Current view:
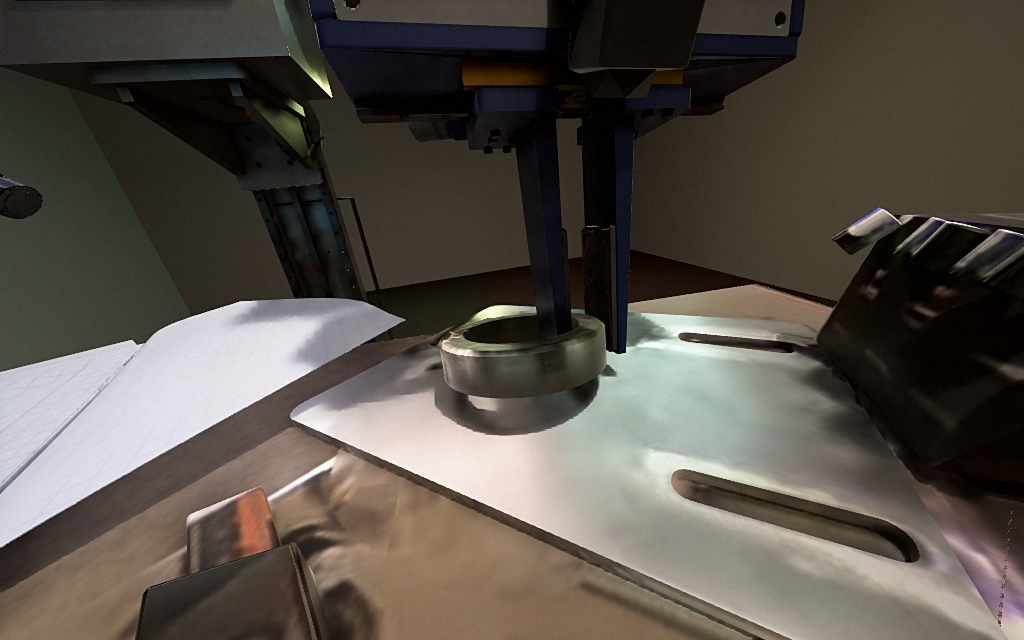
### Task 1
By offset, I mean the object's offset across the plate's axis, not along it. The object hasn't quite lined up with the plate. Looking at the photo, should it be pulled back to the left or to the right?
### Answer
It should be pulled back to the right.
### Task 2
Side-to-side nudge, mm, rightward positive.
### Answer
24 mm
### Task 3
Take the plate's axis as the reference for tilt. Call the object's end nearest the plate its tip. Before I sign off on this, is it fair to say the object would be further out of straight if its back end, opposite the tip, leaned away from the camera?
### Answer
Yes
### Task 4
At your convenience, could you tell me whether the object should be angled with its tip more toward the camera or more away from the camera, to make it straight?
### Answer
Away
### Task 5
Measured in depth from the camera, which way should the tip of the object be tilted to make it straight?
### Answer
Away from the camera
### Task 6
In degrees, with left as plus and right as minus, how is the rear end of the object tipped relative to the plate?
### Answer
+2°
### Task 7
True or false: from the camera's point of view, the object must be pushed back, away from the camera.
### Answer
True
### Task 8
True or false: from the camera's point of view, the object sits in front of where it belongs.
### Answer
True
